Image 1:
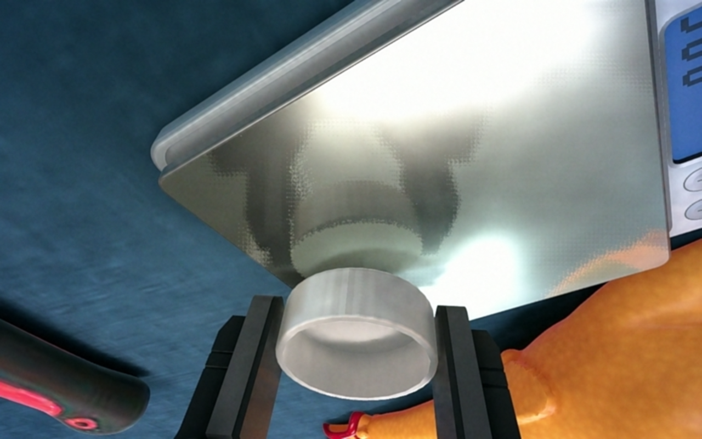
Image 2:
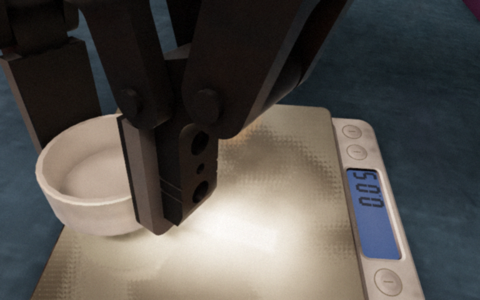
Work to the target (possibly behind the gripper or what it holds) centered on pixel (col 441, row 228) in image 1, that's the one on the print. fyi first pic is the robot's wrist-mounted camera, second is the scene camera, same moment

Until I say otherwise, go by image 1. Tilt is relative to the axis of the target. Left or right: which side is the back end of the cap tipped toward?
Left

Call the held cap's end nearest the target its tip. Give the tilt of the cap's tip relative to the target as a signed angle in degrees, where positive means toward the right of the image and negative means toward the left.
+4.1°

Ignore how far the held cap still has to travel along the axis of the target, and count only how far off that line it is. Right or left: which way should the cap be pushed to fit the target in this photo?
It should be pushed to the right.

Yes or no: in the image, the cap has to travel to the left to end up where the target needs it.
No

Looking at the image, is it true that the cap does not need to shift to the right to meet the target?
No

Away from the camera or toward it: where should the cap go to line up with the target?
Toward it

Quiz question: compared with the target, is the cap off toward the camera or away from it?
Away from it

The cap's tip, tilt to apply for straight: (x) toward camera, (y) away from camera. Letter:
x
